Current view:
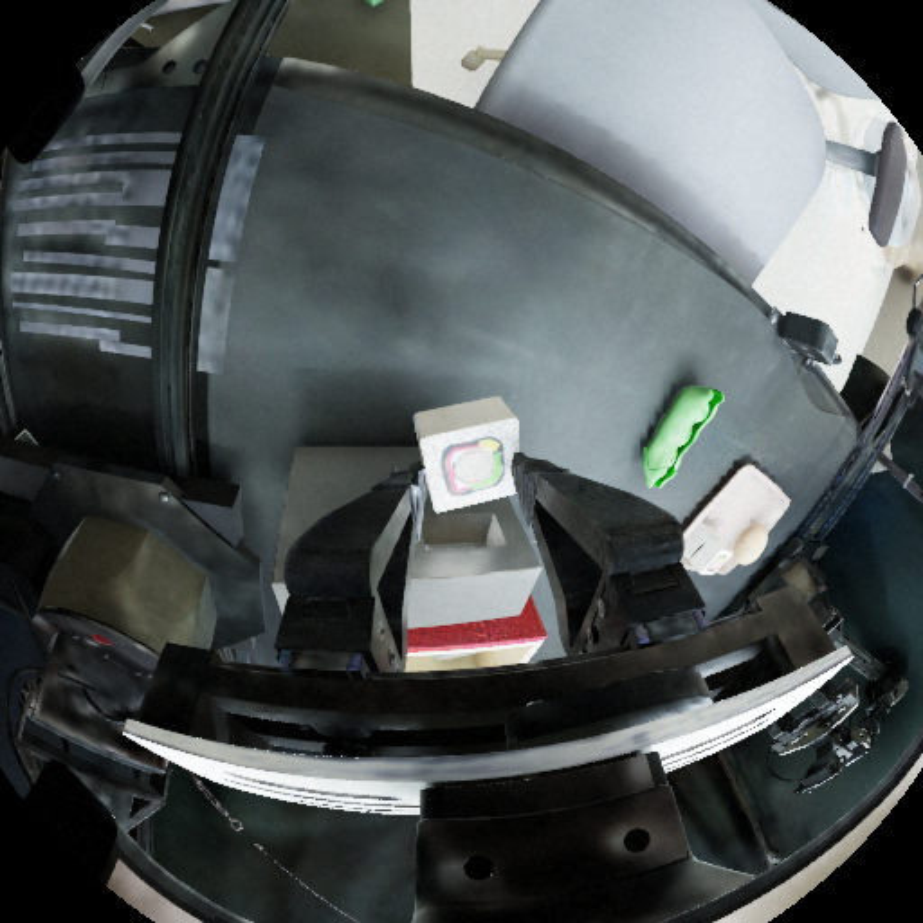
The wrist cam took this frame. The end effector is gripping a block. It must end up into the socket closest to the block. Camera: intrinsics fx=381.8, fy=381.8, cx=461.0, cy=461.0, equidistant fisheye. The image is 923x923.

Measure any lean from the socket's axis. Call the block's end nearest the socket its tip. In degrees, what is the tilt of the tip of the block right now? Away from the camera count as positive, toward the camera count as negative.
+3°

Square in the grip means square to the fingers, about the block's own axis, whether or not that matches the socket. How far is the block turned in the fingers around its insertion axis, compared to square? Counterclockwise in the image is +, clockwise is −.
10°

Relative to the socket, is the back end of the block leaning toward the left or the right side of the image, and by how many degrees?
Toward the left side, 14 degrees

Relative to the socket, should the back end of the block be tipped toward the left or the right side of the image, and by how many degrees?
Toward the right side, 14 degrees
